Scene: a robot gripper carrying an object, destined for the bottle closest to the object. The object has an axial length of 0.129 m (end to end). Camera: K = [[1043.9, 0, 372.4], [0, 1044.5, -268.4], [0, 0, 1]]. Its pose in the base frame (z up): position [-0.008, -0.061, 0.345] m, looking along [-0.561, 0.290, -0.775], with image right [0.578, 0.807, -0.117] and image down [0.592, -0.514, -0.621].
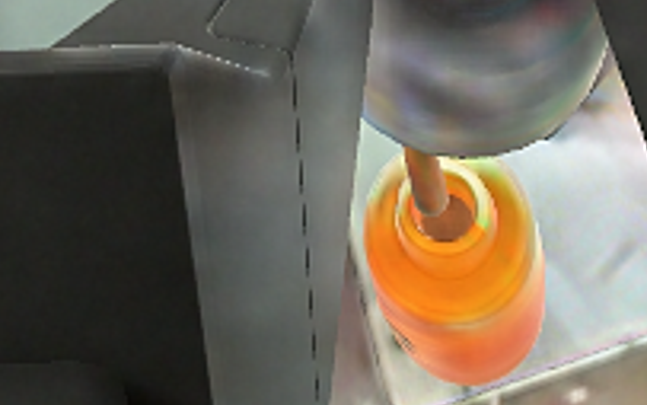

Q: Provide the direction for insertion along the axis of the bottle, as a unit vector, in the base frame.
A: [0.00, 0.00, -1.00]
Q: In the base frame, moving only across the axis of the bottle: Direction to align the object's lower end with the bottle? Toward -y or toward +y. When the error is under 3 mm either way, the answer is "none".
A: +y
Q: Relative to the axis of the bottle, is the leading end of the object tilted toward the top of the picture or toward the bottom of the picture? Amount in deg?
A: 0.6° down
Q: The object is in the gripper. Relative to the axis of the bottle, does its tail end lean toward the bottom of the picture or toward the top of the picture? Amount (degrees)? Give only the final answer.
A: 0.6° up
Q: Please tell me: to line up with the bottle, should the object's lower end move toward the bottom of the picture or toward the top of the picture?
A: Up
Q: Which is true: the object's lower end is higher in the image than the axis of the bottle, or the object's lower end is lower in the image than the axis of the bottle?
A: Lower
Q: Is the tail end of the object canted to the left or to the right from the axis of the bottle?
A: Right
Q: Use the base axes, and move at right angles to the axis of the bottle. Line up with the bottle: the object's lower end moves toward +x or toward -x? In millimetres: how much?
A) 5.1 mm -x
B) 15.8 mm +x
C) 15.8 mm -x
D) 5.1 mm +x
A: A
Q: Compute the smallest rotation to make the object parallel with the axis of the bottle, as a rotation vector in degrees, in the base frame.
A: [5, -3, 0]
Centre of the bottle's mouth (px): (442, 204)
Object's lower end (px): (430, 199)
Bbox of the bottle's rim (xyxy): [410, 170, 476, 240]
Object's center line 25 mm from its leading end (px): (434, 158)
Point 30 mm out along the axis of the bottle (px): (433, 163)
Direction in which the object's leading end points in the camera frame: [0.02, 0.63, 0.77]
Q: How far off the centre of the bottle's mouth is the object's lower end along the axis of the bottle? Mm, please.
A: Unclear from nearly end-on: probably 25 to 51 mm. A side view would settle it.
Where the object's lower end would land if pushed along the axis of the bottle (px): (441, 237)
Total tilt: 5.8°
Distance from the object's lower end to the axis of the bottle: 6.8 mm
